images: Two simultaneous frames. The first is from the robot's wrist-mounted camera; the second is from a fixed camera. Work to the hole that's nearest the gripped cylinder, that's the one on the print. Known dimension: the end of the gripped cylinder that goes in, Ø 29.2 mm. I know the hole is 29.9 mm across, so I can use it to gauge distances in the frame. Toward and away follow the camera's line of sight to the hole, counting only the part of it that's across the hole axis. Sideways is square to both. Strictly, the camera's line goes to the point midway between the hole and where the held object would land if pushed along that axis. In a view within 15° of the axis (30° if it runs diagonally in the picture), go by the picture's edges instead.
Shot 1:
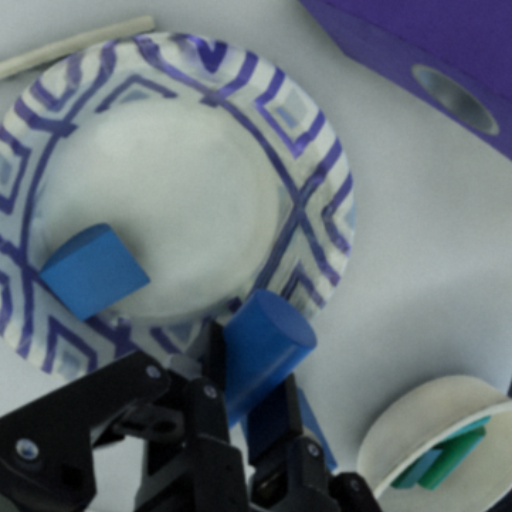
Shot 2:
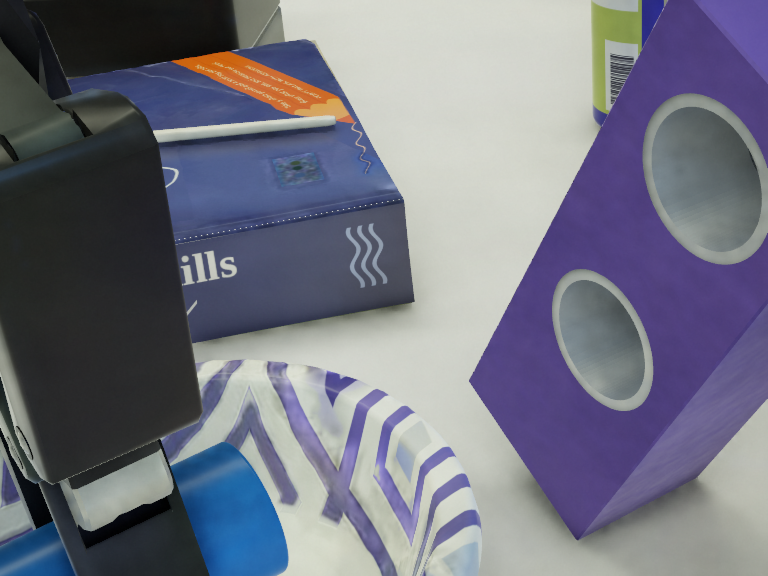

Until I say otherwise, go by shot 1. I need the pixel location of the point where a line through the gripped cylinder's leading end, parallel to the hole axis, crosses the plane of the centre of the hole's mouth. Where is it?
(453, 100)

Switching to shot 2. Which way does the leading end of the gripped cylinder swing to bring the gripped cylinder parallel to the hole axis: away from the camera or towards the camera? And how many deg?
away, 4°

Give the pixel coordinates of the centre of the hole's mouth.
(600, 340)

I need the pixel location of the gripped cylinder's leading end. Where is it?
(254, 505)

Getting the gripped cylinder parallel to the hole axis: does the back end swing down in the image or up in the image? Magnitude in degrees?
up, 3°

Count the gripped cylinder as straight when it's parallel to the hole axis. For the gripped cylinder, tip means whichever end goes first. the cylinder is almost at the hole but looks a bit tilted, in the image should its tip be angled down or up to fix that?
its tip should be angled down.

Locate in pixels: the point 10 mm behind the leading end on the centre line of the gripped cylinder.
(210, 528)

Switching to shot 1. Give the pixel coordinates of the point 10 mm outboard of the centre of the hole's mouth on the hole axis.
(438, 123)

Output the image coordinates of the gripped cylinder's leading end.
(287, 317)

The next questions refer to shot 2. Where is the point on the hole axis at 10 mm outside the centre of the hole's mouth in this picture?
(567, 355)

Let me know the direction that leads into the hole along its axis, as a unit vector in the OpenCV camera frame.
[0.83, -0.32, 0.45]

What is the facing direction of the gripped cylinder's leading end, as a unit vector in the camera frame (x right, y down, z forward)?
[0.84, -0.38, 0.40]

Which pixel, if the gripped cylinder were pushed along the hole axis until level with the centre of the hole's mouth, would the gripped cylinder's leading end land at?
(603, 348)

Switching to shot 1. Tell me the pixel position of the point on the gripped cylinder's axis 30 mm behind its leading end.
(234, 372)

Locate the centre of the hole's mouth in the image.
(454, 99)

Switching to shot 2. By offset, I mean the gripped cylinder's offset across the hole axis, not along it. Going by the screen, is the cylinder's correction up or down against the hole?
The correction is up on the screen.

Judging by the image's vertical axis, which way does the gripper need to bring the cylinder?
Up
